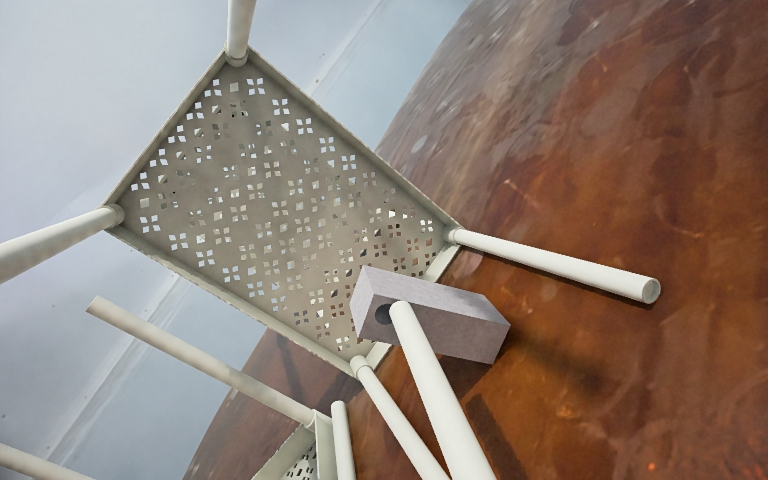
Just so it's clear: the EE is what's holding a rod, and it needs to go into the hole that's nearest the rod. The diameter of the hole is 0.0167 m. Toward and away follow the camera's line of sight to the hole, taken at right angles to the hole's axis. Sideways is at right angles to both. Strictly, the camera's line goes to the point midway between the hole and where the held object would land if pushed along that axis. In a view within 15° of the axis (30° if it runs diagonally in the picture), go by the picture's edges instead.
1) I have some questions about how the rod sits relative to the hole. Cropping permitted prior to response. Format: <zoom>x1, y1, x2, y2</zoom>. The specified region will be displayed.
<zoom>340, 250, 440, 350</zoom>
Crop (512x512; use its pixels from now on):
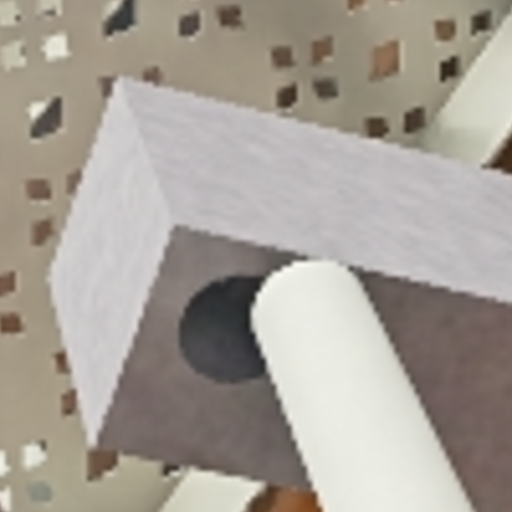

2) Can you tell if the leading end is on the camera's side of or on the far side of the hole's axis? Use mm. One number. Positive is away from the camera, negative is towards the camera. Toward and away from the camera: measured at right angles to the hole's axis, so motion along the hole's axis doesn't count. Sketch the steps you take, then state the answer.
Leading end at (309, 311), hole at (238, 329)
Gap along the axis ≈ 6.7 mm
Pushed straight in, it lands at (298, 288)
Its miss has a component of 13.3 px towards the camera
Scale that way ≈ 6.36 px/mm
Offset = 13.3 / 6.36 = 2.1 mm
Final answer: -2.1
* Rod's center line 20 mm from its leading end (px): (342, 386)
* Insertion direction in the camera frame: [-0.19, -0.33, 0.93]
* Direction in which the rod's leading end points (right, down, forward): [-0.17, -0.32, 0.93]
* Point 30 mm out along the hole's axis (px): (284, 446)
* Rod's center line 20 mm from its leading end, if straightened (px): (345, 387)
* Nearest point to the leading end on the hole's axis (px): (247, 353)
